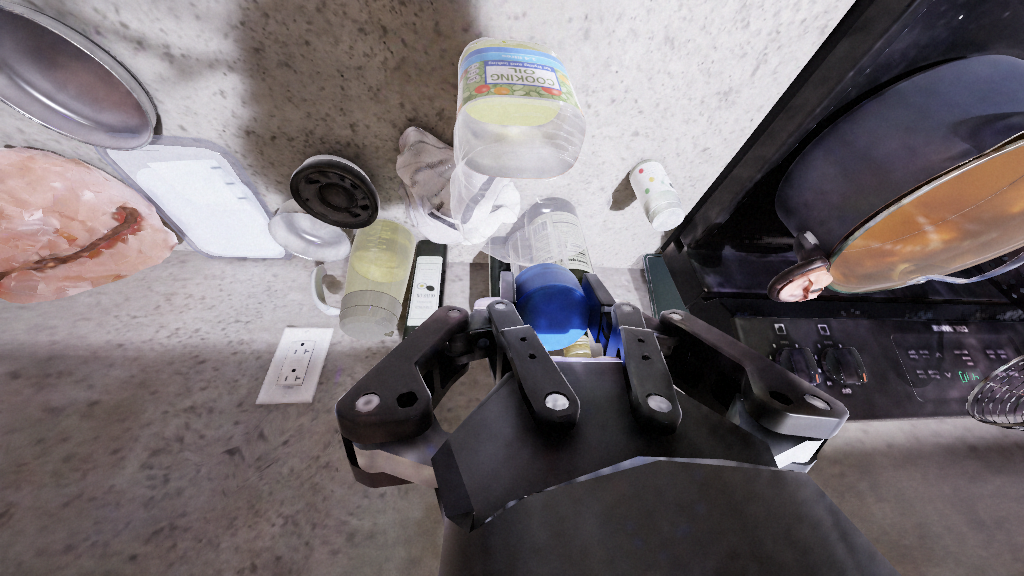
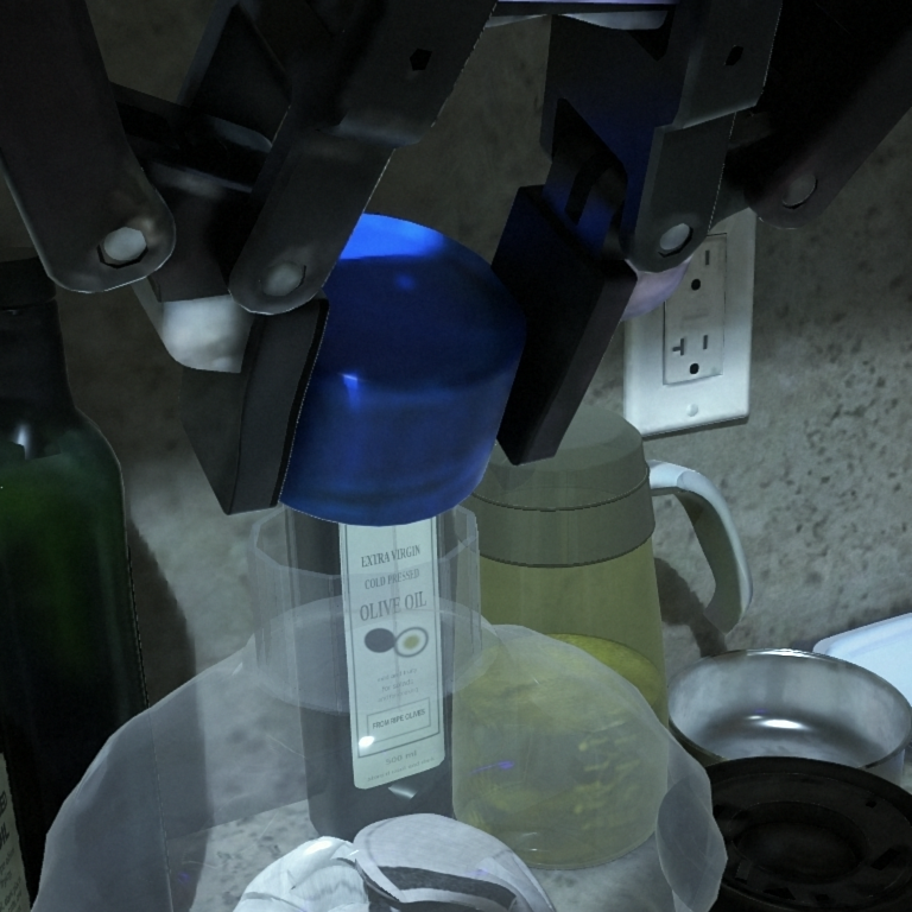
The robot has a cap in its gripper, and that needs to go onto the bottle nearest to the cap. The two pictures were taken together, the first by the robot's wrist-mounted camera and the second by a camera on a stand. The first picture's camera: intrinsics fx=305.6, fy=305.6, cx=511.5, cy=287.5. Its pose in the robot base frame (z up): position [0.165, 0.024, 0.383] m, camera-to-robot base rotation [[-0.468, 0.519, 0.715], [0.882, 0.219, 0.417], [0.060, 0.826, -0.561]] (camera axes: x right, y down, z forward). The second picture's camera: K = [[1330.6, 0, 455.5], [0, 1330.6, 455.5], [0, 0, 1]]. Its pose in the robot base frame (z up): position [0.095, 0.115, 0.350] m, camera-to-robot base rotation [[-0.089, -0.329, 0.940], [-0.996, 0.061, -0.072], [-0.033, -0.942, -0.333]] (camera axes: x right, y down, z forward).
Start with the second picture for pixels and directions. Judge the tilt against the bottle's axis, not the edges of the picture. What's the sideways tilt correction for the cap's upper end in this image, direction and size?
Left, 12°

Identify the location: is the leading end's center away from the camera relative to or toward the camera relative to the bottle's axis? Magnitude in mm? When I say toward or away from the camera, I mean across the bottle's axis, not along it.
0 mm

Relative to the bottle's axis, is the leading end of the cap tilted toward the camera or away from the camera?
away
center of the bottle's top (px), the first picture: [540, 272]
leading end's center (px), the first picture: [544, 294]
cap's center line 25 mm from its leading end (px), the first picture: [550, 319]
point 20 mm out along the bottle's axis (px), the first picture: [544, 299]
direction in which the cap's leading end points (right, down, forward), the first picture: [-0.04, -0.50, 0.87]
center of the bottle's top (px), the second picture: [363, 530]
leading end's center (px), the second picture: [352, 432]
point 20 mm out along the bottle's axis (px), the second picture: [356, 407]
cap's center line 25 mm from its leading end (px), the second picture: [383, 298]
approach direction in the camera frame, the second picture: [0.03, 0.94, 0.33]
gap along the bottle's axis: 16 mm
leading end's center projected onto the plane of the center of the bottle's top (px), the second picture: [359, 529]
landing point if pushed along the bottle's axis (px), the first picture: [540, 272]

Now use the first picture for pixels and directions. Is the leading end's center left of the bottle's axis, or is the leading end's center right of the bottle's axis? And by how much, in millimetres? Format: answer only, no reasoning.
0 mm

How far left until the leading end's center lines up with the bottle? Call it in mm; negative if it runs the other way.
0

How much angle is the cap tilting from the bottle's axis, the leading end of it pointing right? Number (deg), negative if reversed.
-3

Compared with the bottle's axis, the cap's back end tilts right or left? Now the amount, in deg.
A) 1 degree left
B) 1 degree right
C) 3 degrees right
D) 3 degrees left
C
